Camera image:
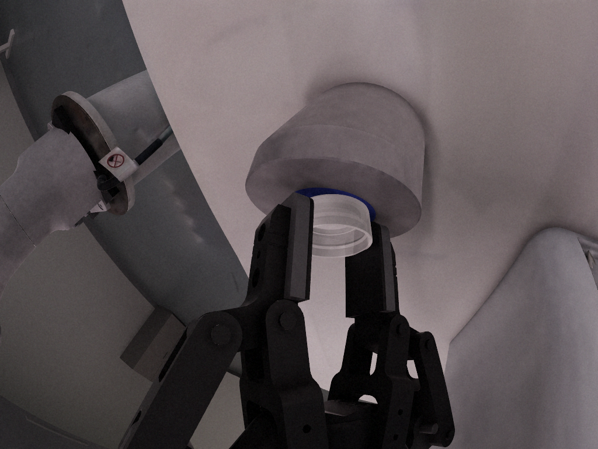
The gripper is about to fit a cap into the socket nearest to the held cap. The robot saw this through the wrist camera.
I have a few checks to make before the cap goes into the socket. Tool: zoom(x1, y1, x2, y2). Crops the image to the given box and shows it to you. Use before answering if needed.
zoom(250, 120, 400, 270)
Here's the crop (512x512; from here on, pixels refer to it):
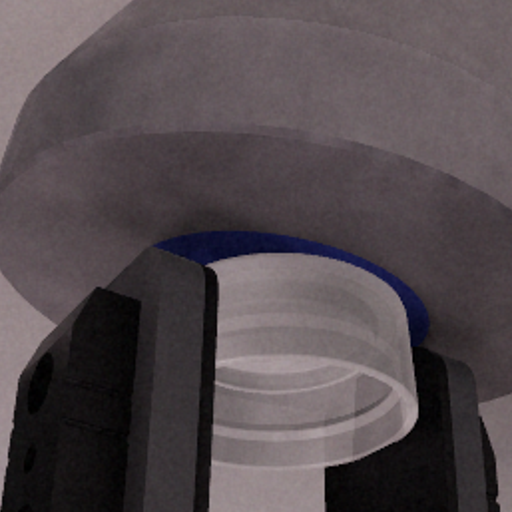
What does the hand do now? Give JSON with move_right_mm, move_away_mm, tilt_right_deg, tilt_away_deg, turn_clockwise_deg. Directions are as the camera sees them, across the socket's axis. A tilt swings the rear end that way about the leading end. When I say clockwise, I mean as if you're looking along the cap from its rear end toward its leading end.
{"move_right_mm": -0.2, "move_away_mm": 7.3, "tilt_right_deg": -10, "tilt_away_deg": 7, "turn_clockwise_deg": 0}
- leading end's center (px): [276, 322]
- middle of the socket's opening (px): [277, 308]
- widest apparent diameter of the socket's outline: 250 px
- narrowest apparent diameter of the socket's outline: 104 px
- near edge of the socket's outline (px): [287, 251]
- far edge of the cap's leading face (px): [268, 379]
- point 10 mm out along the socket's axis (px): [263, 379]
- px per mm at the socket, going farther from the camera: 3.2
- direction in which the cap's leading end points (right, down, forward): [0.04, -0.89, 0.46]
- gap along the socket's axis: 0.0051 m
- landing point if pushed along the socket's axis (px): [283, 285]
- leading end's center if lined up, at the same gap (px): [270, 344]
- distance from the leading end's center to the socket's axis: 0.0073 m
